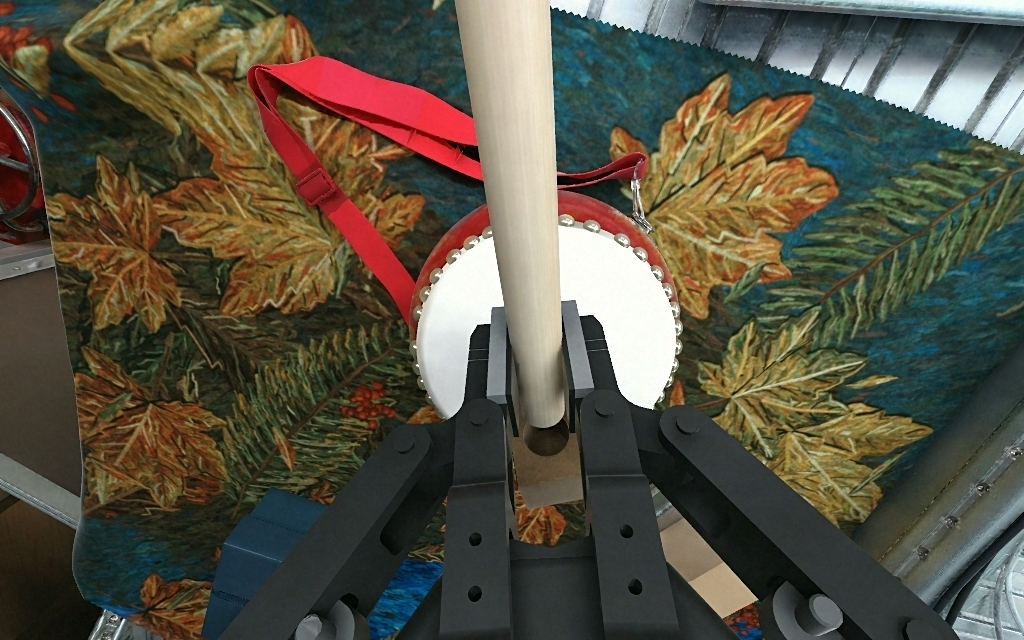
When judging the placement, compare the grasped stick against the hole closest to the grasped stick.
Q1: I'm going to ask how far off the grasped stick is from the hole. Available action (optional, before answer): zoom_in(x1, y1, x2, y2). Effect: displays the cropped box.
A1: zoom_in(460, 280, 650, 470)
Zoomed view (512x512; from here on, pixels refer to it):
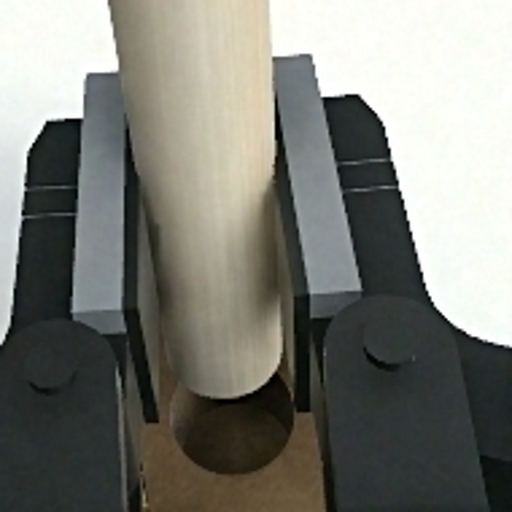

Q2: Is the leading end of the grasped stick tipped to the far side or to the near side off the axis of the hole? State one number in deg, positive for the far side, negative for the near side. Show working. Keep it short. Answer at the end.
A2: Leading end at [224, 355]
50 mm back along its center line: [195, 58]
If it were straight, that would be at [195, 154]
The difference has a component of 104.2 px to the far side
At about 8.34 px/mm, that's 104.2 / 8.34 = 12.5 mm
Its rear end leans asin(12.5 / 50) = 14° that way, so its leading end points to the near side
Answer: -14

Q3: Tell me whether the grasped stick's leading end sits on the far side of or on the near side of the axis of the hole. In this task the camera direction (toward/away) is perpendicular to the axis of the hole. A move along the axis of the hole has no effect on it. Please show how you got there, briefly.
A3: Leading end at [224, 355], hole at [231, 412]
Gap along the axis ≈ 24.6 mm
Pushed straight in, it lands at [233, 418]
Its miss has a component of 5.5 px to the near side
Scale that way ≈ 6.57 px/mm
Offset = 5.5 / 6.57 = 0.8 mm
Answer: near side
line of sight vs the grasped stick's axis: 37°
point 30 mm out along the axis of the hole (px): [219, 332]
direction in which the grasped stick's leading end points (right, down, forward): [0.11, 0.75, 0.65]
